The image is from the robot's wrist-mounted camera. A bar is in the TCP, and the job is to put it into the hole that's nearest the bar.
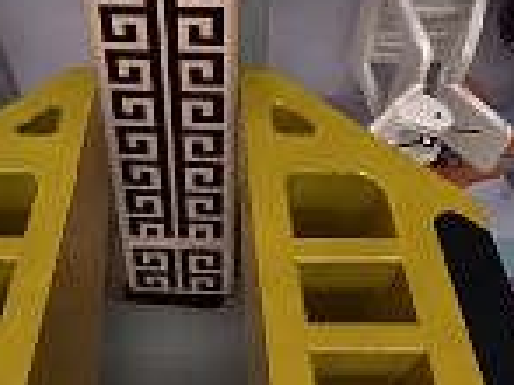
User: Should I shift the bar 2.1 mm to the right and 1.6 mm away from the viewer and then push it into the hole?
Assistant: No. That move goes the wrong way. Swing the bar's back end 12° toward the viewer, pivoting on its leading end. Move the bar 2.1 mm to the left and 1.6 mm away from the viewer. Then slide it straight in.
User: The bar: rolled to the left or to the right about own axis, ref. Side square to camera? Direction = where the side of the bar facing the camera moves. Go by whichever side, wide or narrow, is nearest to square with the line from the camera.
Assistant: Left
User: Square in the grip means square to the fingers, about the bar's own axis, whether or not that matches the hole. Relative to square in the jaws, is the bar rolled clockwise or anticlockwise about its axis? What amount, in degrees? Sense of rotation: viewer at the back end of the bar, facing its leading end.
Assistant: Clockwise, 2°
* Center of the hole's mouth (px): [169, 264]
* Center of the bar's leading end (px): [181, 265]
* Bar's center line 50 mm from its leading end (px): [169, 67]
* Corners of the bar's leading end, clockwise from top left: [136, 233], [232, 237], [230, 298], [128, 294]
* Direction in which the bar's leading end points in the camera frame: [0.02, 0.66, 0.75]
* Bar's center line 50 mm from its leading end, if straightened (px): [168, 134]
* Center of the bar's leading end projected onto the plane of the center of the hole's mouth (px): [182, 271]
